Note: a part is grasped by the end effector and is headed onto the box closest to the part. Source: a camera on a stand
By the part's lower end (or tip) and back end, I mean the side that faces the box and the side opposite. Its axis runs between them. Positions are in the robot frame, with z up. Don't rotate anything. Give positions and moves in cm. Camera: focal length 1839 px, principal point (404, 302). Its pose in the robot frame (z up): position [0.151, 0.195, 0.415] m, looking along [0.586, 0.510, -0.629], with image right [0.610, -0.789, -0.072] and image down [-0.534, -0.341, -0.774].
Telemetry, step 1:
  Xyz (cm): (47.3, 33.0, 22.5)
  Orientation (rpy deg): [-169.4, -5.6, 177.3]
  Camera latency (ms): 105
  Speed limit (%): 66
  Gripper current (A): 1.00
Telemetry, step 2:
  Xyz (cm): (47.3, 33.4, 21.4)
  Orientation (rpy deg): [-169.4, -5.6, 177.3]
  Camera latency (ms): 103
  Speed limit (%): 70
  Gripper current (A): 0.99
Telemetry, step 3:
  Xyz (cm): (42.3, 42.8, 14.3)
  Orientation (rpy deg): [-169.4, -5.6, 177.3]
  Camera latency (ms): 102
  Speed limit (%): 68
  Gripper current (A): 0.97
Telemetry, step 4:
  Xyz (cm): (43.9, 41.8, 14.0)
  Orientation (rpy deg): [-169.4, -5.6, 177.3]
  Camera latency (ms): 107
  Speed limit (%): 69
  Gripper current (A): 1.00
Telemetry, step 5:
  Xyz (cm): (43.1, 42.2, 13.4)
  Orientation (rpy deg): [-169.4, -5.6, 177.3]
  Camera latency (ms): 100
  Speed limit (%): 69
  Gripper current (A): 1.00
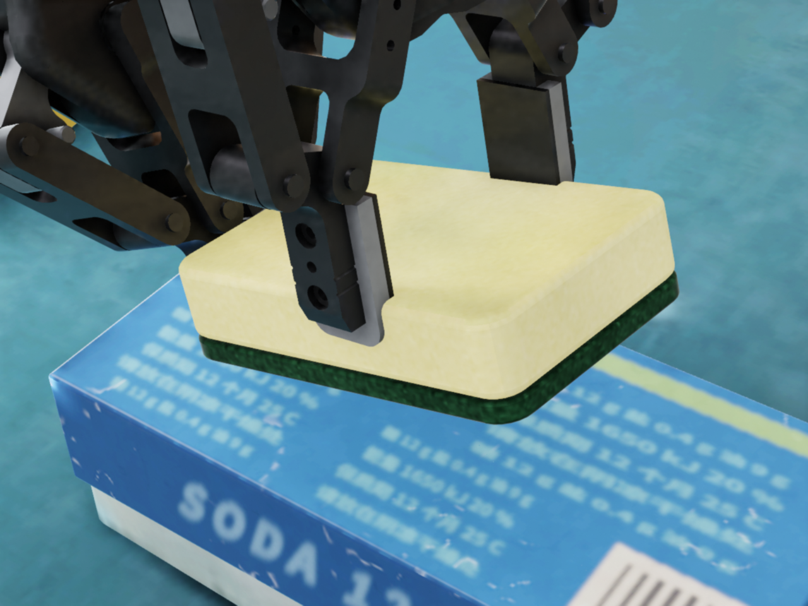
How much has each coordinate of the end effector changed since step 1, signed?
(-4.2, 9.2, -9.1)
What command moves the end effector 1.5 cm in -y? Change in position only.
(0.0, -1.5, 0.0)
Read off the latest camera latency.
100 ms
